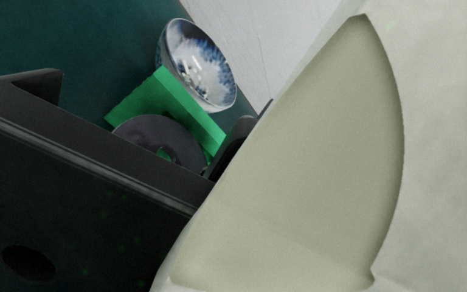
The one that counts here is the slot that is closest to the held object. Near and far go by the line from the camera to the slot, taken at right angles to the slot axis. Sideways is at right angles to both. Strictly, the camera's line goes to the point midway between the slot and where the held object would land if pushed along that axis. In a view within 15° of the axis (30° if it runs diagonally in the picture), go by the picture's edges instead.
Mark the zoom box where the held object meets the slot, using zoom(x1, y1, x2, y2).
zoom(110, 70, 250, 210)
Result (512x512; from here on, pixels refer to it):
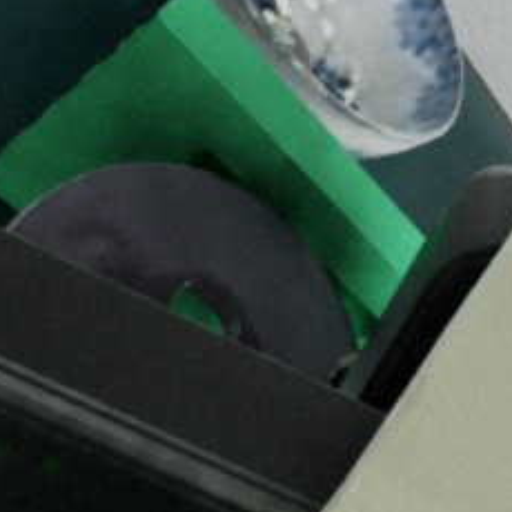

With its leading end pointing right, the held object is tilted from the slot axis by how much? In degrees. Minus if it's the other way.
1

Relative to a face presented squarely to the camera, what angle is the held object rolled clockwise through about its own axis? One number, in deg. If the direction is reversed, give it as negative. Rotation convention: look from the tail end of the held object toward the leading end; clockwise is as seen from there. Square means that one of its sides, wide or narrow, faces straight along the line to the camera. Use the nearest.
24

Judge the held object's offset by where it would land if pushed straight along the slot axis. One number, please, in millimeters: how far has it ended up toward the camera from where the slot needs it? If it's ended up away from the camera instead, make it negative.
+8.3 mm

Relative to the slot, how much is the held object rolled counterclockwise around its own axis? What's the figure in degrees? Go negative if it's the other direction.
-1

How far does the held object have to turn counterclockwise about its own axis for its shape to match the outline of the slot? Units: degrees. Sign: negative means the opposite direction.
1

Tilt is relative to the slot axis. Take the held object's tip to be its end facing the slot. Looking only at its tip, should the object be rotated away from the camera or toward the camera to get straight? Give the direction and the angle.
Away from the camera, 4°

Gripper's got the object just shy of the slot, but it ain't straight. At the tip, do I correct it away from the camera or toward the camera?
Away

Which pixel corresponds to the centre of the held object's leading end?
(285, 231)

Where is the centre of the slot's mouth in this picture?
(288, 250)

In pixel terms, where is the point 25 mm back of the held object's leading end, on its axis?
(241, 308)

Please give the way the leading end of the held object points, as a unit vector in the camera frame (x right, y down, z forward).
[0.23, -0.68, 0.70]
